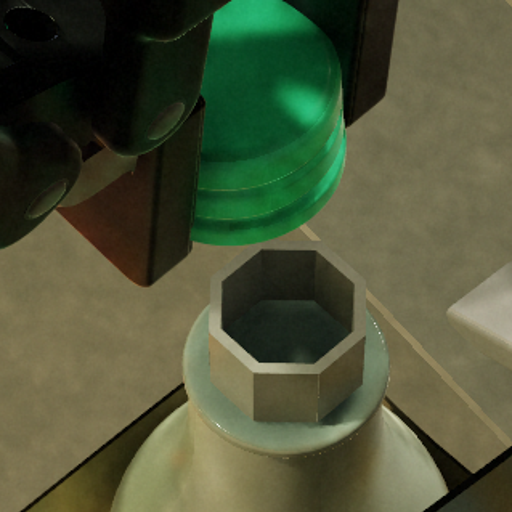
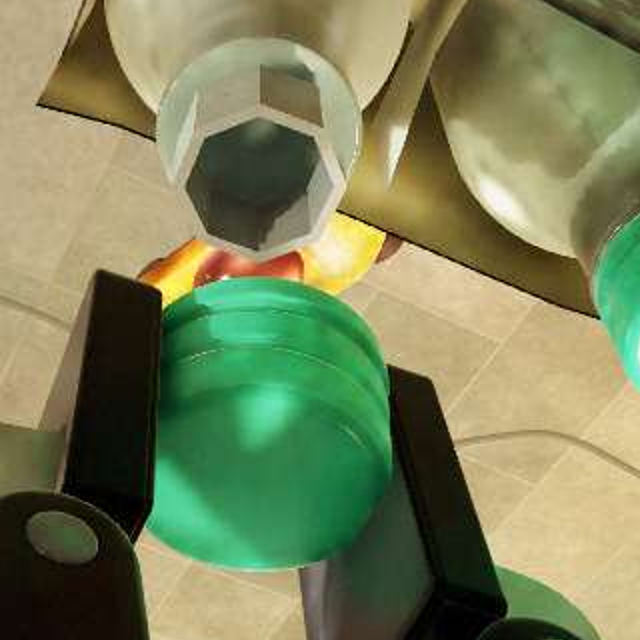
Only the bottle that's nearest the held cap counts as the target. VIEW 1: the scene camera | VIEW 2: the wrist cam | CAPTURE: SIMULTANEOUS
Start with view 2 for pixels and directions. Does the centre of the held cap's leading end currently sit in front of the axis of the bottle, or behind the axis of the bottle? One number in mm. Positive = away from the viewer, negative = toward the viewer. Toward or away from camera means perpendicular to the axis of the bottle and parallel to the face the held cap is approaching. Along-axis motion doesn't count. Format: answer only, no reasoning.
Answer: 7

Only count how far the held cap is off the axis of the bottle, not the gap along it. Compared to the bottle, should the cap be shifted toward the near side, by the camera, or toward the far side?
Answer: Toward the near side, 7 mm.

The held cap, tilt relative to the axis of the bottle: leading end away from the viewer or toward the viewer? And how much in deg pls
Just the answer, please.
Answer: 5° toward

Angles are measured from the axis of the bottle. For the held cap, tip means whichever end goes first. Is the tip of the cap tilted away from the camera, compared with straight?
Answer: No

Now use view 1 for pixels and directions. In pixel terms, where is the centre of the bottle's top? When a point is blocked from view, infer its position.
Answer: (288, 305)

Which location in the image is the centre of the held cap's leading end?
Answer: (234, 158)

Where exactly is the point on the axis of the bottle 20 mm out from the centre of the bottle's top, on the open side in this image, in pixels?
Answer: (290, 216)

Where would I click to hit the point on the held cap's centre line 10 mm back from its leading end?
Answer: (229, 103)

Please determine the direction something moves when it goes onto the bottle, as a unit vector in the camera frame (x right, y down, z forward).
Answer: [0.04, 0.50, 0.87]

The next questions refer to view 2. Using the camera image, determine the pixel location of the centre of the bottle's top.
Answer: (258, 186)

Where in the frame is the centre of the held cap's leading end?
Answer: (259, 377)

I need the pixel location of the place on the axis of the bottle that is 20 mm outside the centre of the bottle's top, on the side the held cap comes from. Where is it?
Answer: (259, 276)

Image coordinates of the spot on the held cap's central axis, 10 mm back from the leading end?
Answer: (255, 446)

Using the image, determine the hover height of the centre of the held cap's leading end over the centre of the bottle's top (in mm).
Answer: 28

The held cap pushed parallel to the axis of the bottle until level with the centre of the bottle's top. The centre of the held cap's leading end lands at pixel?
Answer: (258, 239)

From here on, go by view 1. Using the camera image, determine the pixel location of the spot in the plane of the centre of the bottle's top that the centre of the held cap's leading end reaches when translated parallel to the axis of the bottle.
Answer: (235, 285)

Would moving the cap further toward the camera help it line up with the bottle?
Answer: Yes

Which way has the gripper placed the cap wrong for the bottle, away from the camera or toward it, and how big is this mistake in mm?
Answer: Away from the camera, 3 mm.

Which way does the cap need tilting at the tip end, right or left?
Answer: Left
